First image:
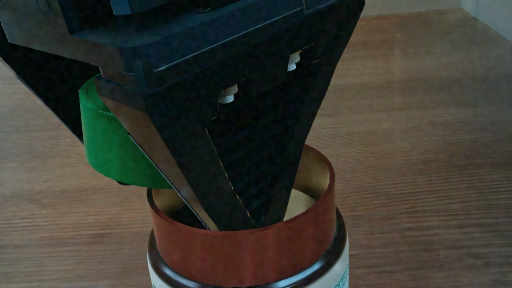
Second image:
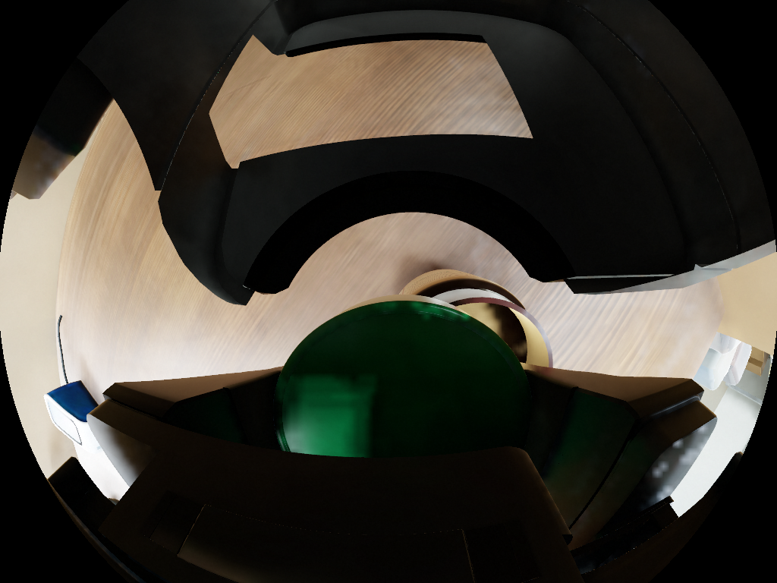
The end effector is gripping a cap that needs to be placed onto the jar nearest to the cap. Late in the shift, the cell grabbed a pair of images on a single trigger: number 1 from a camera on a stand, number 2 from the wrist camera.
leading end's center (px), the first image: (188, 142)
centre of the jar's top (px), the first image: (240, 177)
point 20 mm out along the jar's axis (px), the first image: (234, 120)
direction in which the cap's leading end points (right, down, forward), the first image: [-0.01, 0.92, 0.40]
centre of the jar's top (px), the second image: (474, 385)
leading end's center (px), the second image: (402, 403)
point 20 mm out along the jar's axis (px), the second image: (489, 419)
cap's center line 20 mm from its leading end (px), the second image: (402, 437)
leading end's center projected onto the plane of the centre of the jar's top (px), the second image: (403, 393)
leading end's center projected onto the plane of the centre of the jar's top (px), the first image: (191, 157)

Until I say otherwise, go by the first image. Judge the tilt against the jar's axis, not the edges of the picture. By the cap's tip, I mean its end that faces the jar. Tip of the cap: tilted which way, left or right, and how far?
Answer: 5.8° to the left

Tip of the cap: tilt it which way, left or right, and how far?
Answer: 5.8° to the right

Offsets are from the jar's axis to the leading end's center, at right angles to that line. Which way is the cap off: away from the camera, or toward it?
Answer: away

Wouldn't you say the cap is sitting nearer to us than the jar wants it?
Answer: No

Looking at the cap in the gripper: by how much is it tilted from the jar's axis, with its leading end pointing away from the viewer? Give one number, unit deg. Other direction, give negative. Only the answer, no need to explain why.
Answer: -3.1

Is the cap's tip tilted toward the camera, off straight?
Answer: Yes.

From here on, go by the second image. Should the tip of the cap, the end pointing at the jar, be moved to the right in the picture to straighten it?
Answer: Yes
